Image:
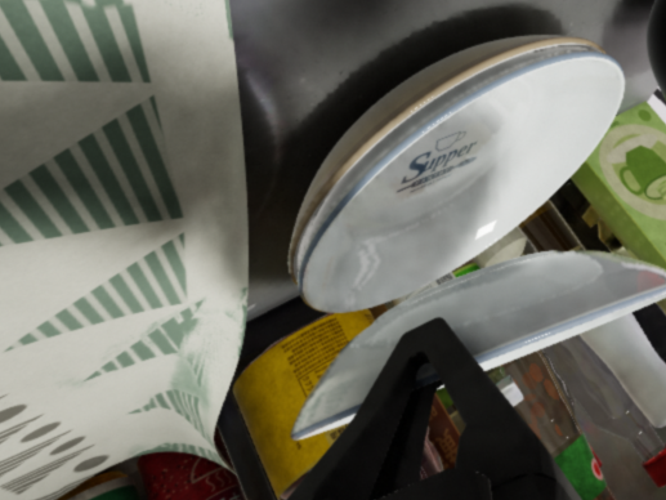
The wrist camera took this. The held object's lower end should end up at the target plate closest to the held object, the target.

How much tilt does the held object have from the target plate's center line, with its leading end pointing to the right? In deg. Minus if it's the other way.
15
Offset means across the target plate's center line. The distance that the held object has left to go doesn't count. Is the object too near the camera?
Yes
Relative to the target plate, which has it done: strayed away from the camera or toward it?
toward
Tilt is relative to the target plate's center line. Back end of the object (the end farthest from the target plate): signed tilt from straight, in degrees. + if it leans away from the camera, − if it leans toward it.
2°
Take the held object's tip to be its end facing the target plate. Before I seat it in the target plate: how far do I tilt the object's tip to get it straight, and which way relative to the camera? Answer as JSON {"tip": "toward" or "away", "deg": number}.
{"tip": "away", "deg": 2}
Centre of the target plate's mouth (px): [477, 199]
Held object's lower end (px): [470, 291]
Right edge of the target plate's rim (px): [620, 96]
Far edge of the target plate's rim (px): [498, 239]
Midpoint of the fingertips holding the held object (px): [428, 333]
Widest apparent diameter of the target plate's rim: 379 px
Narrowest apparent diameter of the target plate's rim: 127 px
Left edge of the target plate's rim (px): [326, 308]
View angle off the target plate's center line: 71 deg
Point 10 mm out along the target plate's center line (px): [488, 214]
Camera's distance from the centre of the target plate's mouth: 28.7 cm
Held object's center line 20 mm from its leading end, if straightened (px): [496, 330]
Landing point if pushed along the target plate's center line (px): [421, 218]
